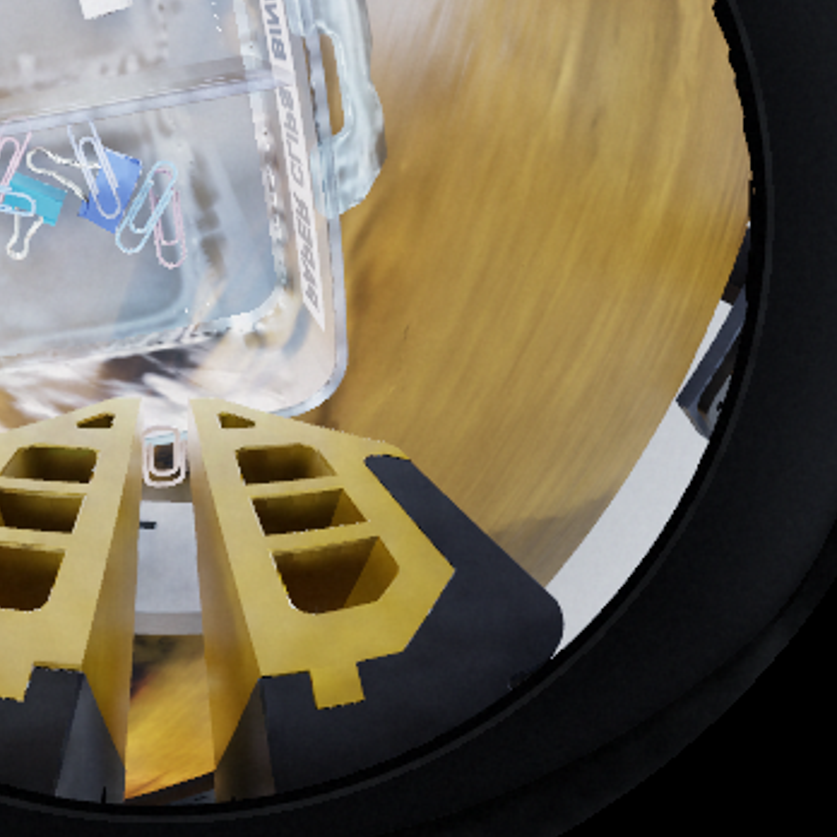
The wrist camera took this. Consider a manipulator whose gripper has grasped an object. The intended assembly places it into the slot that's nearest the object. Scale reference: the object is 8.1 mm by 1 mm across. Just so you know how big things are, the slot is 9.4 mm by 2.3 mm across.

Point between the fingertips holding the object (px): [162, 418]

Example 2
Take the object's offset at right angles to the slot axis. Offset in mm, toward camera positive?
1.9 mm

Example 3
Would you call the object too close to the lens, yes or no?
Yes

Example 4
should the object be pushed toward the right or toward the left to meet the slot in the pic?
toward the left

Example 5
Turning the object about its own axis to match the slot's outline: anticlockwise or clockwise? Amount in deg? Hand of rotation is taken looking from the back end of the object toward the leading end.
6.0° clockwise

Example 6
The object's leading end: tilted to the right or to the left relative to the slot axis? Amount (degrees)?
6.0° right

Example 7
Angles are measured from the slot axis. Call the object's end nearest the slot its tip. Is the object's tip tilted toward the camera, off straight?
No.

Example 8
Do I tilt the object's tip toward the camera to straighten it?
Yes.
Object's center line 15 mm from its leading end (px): [164, 458]
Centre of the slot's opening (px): [139, 524]
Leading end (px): [164, 485]
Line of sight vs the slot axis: 20.2°
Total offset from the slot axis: 3.8 mm
